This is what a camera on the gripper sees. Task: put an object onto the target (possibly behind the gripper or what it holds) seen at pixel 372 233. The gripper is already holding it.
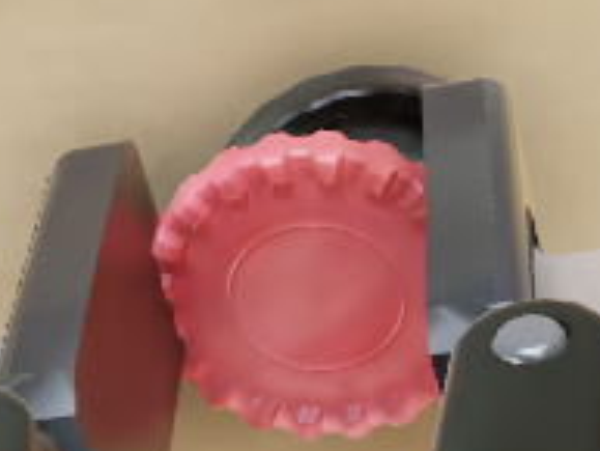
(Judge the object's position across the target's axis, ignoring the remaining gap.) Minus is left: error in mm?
-6.1 mm
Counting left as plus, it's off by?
6.1 mm
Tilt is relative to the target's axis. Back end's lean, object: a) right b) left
b
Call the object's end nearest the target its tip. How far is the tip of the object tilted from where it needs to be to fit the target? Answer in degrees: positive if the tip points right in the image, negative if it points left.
+13°
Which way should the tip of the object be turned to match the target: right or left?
Left
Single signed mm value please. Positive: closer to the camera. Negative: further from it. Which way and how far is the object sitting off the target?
2.8
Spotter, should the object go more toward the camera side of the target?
No
